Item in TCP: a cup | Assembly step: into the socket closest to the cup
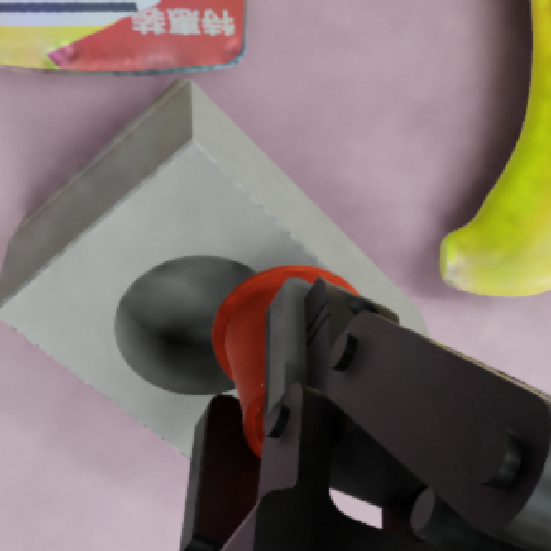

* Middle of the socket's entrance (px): (201, 328)
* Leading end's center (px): (291, 331)
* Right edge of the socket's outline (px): (286, 320)
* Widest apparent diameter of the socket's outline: 172 px
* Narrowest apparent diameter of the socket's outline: 140 px
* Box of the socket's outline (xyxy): [114, 255, 286, 395]
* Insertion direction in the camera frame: [-0.13, -0.56, 0.82]
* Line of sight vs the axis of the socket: 34.9°
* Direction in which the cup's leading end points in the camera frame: [-0.12, -0.55, 0.82]
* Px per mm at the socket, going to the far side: 4.1
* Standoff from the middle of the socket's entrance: 8 mm
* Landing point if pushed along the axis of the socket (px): (288, 309)

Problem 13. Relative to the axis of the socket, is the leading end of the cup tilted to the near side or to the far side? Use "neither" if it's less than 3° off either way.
neither

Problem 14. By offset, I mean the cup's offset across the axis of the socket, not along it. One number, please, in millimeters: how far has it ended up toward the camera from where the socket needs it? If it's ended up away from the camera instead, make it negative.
+3 mm
